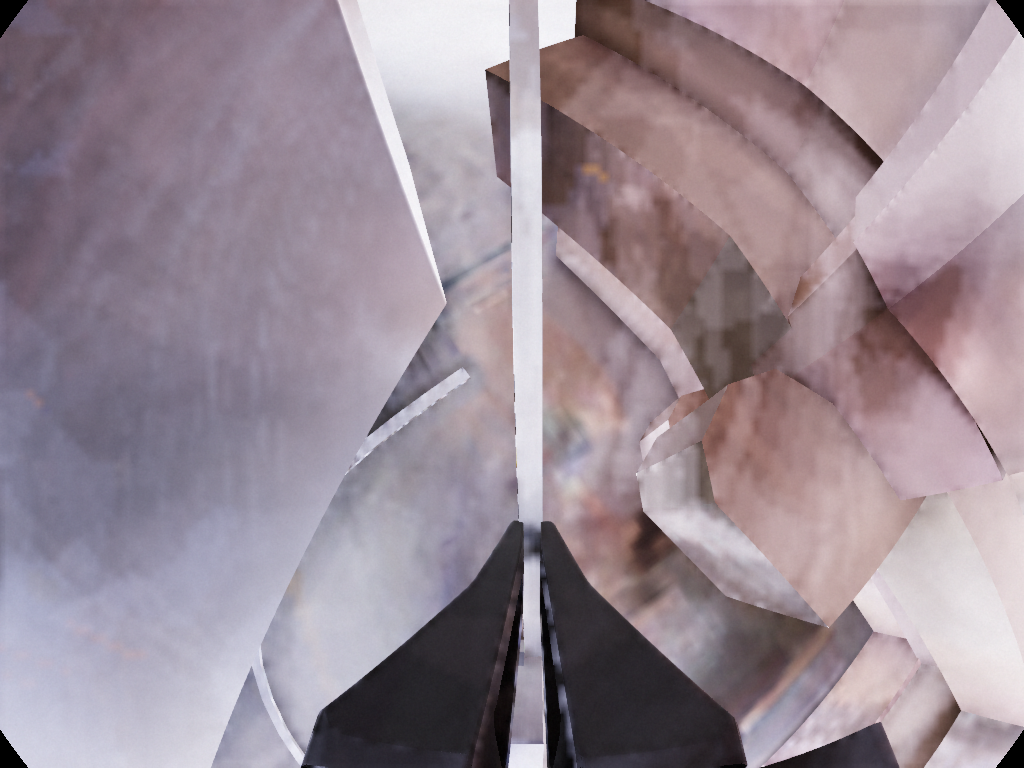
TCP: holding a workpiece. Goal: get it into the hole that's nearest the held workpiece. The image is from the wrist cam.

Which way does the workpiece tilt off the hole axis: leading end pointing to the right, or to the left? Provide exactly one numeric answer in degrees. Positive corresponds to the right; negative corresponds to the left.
1
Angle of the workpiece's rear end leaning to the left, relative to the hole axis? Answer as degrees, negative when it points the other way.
1
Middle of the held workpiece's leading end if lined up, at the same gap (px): (506, 653)
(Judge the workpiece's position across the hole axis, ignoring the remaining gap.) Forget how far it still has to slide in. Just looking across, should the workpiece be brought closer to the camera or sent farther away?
farther away
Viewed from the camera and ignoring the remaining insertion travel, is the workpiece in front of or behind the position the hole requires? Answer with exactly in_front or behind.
in_front
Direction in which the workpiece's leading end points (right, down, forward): [0.03, 0.94, 0.34]
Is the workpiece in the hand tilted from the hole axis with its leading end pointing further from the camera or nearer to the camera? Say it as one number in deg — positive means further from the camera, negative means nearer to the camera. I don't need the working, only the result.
13
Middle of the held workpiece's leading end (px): (533, 654)
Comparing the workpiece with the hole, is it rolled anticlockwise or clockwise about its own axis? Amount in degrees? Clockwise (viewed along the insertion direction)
Anticlockwise, 6°
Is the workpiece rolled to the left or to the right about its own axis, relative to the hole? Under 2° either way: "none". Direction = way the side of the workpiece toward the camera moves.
Right
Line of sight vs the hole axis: 47°
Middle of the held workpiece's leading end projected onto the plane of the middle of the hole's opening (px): (533, 659)
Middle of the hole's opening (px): (506, 658)
